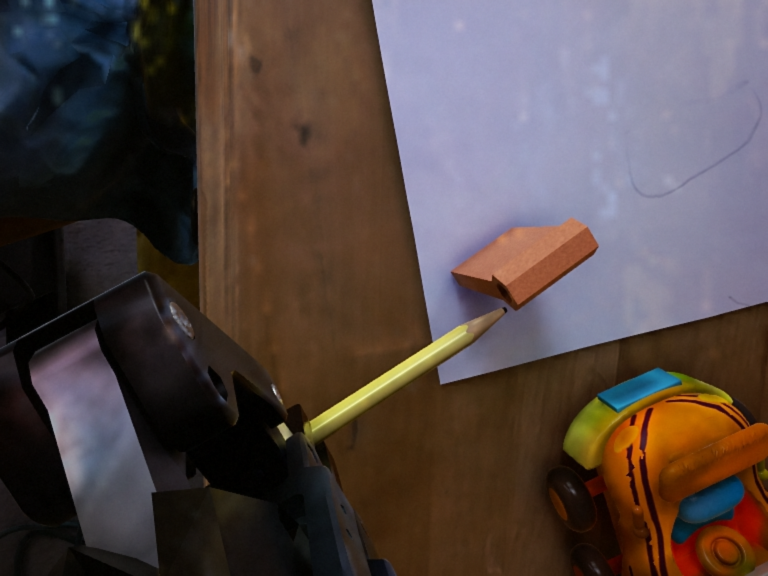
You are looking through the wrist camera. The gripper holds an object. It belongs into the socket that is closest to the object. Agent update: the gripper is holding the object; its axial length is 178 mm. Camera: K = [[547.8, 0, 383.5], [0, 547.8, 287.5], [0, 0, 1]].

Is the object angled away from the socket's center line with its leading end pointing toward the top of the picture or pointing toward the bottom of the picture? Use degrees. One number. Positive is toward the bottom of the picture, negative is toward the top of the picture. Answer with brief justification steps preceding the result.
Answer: Leading end at [506, 308]
50 mm back along its center line: [381, 389]
If it were straight, that would be at [386, 396]
The difference has a component of 8.4 px toward the top of the picture
At about 3.12 px/mm, that's 8.4 / 3.12 = 2.7 mm
Its back end leans asin(2.7 / 50) = 3° that way, so its leading end points toward the bottom of the picture
=> 3
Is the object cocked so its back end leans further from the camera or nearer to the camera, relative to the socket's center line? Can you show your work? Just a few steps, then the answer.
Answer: If it were straight, the object would be seen about 77° from end-on
It's seen about 70° from end-on
Its back end leans 77 - 70 = 7° nearer to the camera, so its leading end points further from the camera
=> Nearer
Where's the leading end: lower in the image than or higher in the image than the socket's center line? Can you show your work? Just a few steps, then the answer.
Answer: Leading end at [506, 308], socket at [504, 293]
Gap along the axis ≈ 1.8 mm
Pushed straight in, it lands at [511, 305]
Its miss has a component of 14.0 px toward the bottom of the picture
Scale that way ≈ 3.02 px/mm
Offset = 14.0 / 3.02 = 4.6 mm
=> Lower
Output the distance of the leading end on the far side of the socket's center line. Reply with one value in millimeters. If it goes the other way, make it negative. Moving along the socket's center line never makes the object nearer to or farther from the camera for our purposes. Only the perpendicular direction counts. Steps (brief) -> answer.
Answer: Leading end at [506, 308], socket at [504, 293]
Gap along the axis ≈ 1.8 mm
Pushed straight in, it lands at [511, 305]
Its miss has a component of 2.0 px further from the camera
Scale that way ≈ 0.73 px/mm
Offset = 2.0 / 0.73 = 2.7 mm
=> 2.7
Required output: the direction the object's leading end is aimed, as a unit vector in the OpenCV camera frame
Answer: [0.84, -0.51, 0.19]
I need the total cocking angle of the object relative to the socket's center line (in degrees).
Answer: 8
